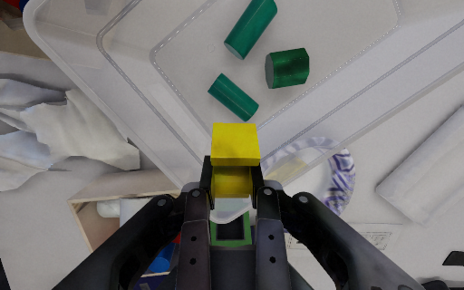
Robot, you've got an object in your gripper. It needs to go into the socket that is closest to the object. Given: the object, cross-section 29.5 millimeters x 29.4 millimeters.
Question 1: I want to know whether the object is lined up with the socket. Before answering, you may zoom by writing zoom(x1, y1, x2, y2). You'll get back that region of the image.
zoom(150, 80, 330, 260)
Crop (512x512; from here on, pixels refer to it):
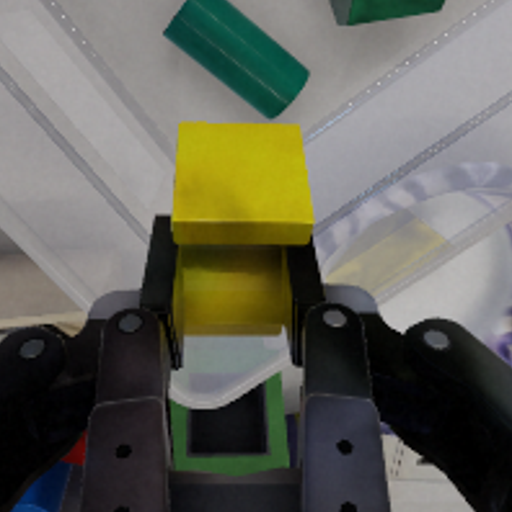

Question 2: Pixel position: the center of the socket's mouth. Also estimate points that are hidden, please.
(227, 412)

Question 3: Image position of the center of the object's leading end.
(230, 291)

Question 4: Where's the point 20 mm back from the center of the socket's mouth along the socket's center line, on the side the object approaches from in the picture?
(230, 394)

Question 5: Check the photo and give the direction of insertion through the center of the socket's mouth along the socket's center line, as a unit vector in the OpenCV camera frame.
[-0.06, 0.68, 0.73]

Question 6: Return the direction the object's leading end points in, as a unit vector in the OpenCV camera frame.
[-0.05, 0.63, 0.77]

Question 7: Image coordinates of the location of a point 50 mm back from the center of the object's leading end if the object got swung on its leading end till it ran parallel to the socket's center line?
(241, 180)

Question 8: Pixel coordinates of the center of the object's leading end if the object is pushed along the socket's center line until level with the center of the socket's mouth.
(220, 388)

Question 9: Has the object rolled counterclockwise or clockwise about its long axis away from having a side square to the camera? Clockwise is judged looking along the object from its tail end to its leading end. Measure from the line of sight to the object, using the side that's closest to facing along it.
counterclockwise

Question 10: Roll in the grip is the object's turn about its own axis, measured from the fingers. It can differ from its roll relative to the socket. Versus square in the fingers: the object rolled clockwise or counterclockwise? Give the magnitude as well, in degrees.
0 degrees

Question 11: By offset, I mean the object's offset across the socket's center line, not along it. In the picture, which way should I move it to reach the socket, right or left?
right

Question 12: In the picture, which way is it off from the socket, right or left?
left

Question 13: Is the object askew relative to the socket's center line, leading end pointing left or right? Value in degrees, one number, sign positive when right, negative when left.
0

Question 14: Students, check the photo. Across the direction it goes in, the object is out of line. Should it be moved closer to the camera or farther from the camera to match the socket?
Closer

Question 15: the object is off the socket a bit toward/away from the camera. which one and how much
away, 9.2 mm

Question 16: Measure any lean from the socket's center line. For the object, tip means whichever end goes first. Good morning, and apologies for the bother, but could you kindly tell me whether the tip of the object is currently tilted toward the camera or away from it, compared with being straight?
Away
